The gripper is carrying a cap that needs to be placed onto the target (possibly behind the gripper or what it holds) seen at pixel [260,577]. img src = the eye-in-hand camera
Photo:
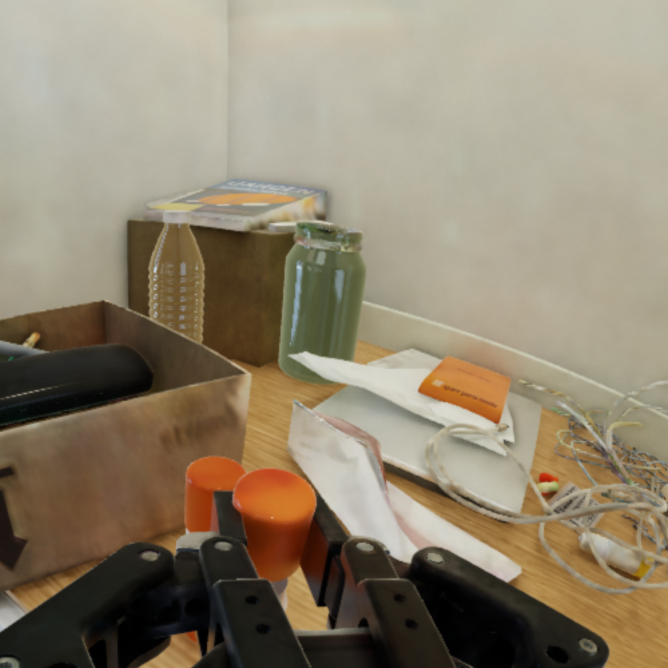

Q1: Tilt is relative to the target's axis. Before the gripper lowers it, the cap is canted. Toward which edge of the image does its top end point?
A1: Right

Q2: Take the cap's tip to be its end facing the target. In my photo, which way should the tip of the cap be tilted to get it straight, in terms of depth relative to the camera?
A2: Toward the camera

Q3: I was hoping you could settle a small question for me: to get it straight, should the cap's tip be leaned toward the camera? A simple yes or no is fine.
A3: Yes

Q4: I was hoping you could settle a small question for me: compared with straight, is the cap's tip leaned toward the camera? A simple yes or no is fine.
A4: No

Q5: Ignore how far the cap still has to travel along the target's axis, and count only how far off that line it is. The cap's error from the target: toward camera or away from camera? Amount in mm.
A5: Toward camera, 4.7 mm.

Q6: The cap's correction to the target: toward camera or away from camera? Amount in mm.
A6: Away from camera, 4.7 mm.
